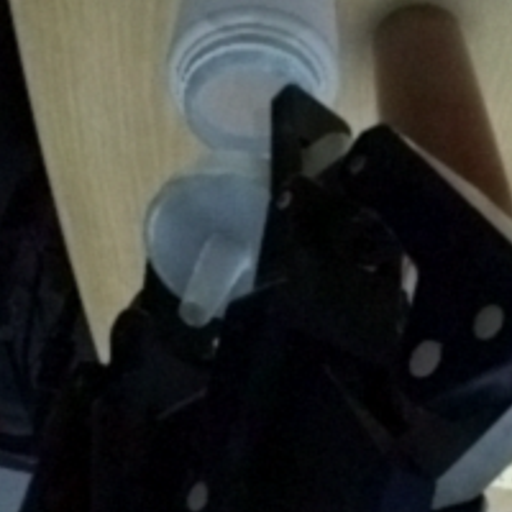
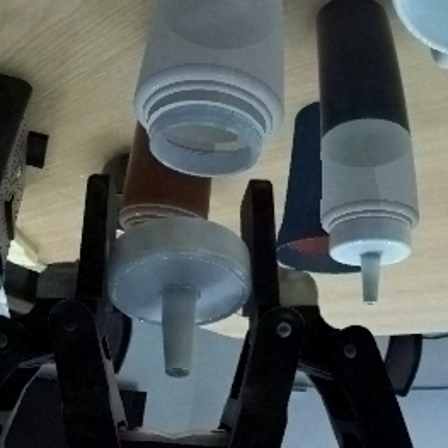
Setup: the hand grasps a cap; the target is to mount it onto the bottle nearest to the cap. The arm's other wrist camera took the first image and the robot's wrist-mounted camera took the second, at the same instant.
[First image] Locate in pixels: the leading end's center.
[239, 227]
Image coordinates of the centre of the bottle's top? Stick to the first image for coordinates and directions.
[249, 114]
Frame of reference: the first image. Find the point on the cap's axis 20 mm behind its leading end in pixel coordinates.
[213, 276]
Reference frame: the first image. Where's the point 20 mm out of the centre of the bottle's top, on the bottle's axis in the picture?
[244, 169]
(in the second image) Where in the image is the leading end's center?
[179, 262]
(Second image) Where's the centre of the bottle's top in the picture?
[203, 152]
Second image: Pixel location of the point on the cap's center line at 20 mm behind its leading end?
[178, 325]
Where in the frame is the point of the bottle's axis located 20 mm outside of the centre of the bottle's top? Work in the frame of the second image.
[196, 212]
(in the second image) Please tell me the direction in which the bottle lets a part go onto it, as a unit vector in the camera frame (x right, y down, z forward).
[0.13, -0.93, 0.35]
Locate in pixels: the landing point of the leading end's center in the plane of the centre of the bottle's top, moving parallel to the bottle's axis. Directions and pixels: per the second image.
[193, 154]
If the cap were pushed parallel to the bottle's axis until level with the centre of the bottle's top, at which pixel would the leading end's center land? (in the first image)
[248, 125]
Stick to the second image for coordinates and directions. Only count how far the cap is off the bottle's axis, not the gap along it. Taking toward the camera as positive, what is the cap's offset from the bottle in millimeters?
-2 mm
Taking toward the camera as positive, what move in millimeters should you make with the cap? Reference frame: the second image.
2 mm
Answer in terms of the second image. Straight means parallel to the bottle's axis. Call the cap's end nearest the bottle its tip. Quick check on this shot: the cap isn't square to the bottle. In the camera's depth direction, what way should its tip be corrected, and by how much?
Toward the camera, 20.6°
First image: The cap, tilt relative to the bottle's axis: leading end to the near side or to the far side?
far side
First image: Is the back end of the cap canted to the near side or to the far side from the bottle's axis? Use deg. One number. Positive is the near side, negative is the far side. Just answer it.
17.3
